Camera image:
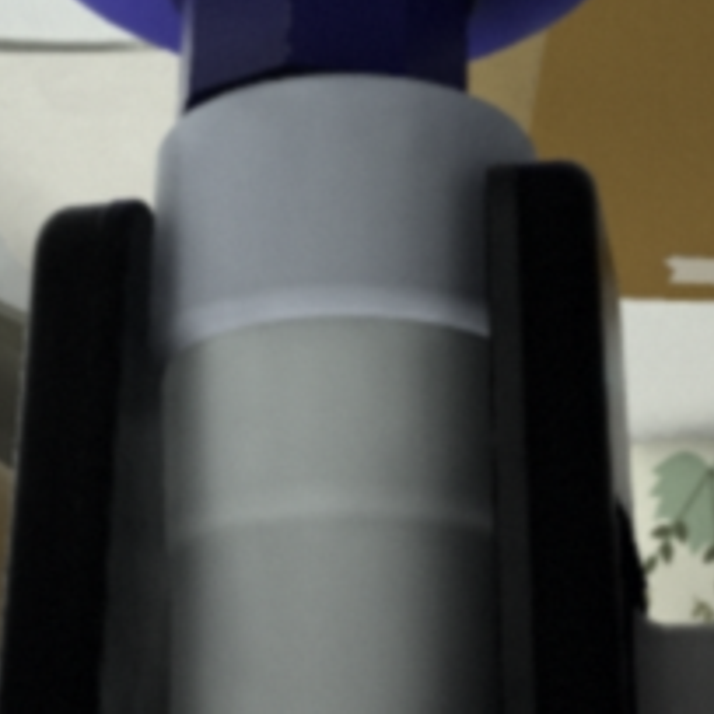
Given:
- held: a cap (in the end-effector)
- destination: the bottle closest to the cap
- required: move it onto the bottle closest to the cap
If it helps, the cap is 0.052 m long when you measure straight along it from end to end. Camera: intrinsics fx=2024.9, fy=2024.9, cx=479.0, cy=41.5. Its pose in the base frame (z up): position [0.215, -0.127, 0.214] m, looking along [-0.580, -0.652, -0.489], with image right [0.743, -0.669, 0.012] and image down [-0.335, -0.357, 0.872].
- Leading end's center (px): x=348, y=159
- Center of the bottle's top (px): x=320, y=135
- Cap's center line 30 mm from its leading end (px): x=345, y=621
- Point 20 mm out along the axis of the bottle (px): x=312, y=425
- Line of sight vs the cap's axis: 65.0 degrees
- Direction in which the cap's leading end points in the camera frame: [-0.02, -0.88, 0.47]
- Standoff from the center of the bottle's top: 1.9 mm
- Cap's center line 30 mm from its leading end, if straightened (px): x=338, y=619

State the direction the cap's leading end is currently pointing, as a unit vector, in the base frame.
[0.00, 0.02, -1.00]

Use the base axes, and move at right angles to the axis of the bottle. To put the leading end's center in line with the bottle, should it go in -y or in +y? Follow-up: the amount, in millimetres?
+y, 1.0 mm

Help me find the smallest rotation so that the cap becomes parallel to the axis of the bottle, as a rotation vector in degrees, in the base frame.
[-1, 0, 0]

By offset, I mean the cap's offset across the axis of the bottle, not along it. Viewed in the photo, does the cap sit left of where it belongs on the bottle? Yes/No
No

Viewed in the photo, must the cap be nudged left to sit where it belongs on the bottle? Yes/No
Yes

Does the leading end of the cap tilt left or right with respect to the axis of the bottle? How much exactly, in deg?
Left, 0.8 degrees
